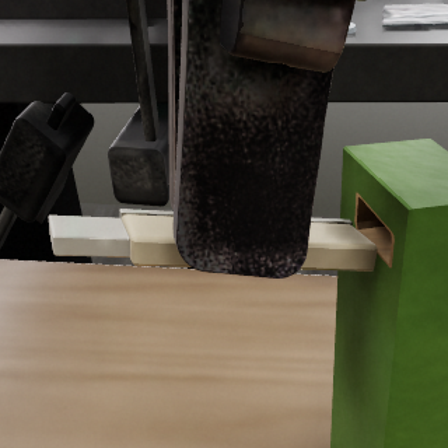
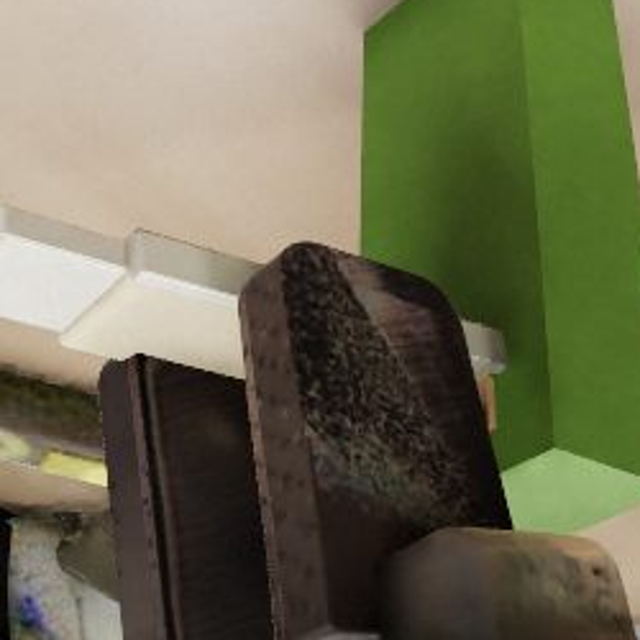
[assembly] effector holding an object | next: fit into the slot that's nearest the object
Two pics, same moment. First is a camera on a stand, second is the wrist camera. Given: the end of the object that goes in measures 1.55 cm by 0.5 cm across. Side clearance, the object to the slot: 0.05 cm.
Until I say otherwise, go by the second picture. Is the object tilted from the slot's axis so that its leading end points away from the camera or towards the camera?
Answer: Away

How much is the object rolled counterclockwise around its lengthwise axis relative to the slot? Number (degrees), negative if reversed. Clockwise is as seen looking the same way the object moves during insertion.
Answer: 6

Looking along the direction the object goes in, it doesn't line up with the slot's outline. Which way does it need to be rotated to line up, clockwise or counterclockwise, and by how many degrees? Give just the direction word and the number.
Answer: clockwise 6

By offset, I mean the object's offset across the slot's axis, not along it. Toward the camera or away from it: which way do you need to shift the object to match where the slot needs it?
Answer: Away

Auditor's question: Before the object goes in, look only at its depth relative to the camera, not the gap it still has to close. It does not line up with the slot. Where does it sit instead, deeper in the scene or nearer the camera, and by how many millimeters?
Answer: Nearer the camera, 0.9 mm

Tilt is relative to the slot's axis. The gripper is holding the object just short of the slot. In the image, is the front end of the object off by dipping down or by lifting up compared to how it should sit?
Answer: up
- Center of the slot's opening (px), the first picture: (373, 229)
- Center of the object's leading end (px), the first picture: (362, 244)
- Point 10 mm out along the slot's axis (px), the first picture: (321, 235)
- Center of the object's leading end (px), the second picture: (456, 378)
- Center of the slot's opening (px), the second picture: (434, 429)
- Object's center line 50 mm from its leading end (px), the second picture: (30, 272)
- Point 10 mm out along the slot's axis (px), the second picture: (361, 402)
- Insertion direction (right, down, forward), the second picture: [0.77, 0.45, 0.45]
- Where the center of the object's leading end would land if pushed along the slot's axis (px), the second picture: (458, 379)
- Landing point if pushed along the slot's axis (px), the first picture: (363, 244)

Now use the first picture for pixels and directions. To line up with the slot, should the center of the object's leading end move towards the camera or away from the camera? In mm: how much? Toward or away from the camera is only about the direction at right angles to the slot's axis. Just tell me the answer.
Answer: Towards, 5.5 mm

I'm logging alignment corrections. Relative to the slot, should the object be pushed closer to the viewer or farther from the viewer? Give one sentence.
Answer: It should be pushed closer to the viewer.
